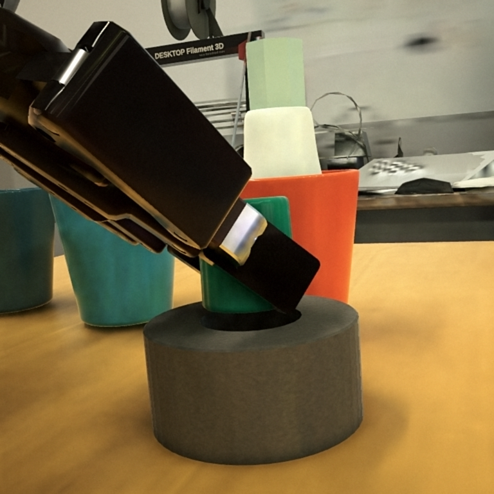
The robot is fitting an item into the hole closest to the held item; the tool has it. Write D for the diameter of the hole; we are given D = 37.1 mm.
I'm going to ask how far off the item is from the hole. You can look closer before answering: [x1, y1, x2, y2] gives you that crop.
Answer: [170, 240, 350, 420]
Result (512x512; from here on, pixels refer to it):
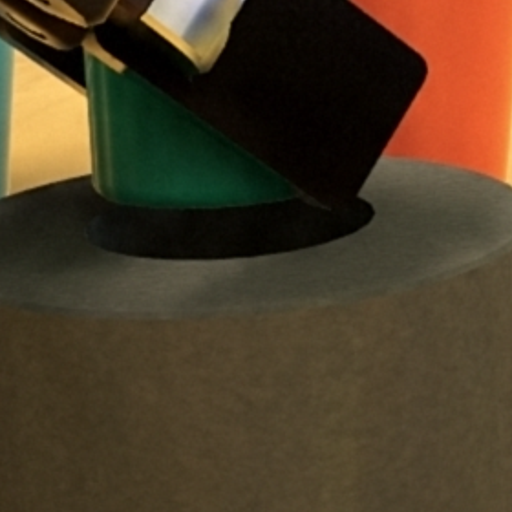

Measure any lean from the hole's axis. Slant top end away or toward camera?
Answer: toward

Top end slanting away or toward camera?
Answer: away

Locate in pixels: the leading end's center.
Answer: [229, 184]

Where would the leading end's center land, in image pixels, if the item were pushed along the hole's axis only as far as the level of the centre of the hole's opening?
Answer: [231, 218]

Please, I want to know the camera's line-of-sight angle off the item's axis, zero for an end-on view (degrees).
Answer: 80

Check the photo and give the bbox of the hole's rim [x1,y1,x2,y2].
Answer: [83, 184, 375, 260]

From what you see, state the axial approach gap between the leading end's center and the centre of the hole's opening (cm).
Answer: 0.5

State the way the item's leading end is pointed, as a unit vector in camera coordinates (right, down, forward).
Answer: [0.08, 0.99, 0.08]

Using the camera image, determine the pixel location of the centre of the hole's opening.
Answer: [229, 219]

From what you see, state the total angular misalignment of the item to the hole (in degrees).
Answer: 3
